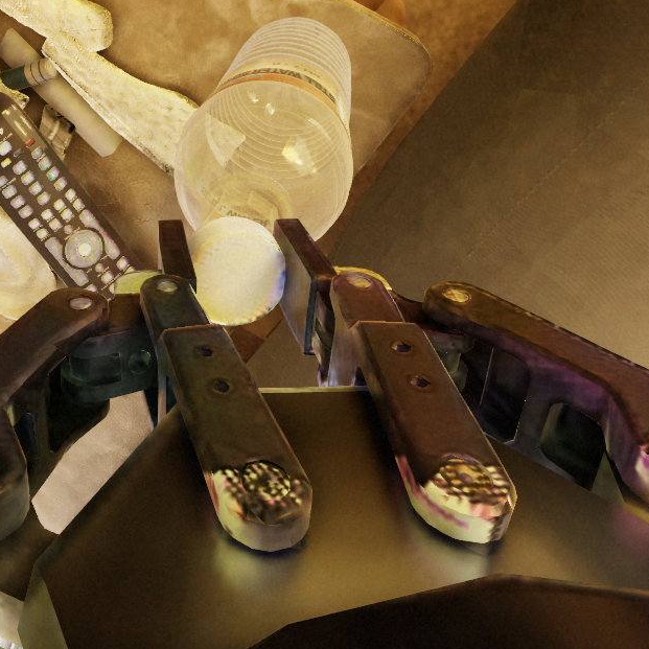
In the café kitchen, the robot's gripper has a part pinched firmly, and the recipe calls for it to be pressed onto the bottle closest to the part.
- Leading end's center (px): (229, 264)
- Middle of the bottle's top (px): (239, 233)
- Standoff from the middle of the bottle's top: 17 mm
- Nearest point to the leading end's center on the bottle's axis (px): (230, 263)
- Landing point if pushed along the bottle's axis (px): (239, 234)
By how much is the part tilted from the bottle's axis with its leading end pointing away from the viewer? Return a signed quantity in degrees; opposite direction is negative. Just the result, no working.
13
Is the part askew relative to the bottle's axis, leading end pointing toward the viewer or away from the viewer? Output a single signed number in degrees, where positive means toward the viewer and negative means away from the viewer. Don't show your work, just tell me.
-13
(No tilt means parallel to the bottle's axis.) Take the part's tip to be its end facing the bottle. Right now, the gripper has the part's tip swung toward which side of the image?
Left
